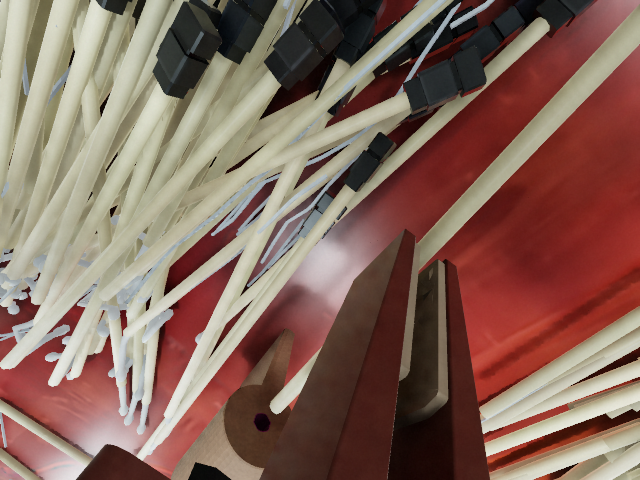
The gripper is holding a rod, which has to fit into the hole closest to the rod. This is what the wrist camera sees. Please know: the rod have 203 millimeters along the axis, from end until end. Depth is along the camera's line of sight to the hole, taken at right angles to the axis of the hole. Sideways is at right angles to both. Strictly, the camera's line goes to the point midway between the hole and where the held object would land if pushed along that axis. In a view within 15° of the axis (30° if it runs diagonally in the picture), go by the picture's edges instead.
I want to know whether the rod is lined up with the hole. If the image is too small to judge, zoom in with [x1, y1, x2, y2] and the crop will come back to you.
[230, 360, 330, 460]
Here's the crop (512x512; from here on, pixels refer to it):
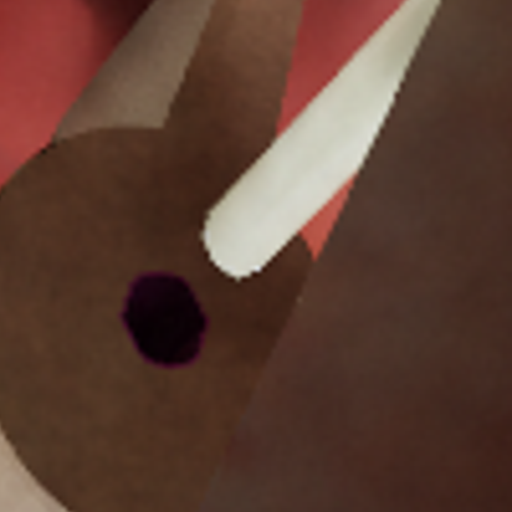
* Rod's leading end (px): (234, 240)
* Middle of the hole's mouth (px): (165, 318)
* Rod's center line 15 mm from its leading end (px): (348, 120)
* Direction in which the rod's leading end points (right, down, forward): [-0.56, 0.74, 0.38]
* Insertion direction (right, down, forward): [-0.55, 0.75, 0.37]
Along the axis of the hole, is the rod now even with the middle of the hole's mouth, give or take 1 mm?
No
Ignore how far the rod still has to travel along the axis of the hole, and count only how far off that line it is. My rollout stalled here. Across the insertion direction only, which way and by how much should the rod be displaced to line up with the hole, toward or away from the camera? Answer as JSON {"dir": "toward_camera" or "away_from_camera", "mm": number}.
{"dir": "toward_camera", "mm": 2.8}
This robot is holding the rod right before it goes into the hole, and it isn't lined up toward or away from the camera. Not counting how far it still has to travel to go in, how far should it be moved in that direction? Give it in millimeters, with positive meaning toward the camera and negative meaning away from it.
+2.8 mm
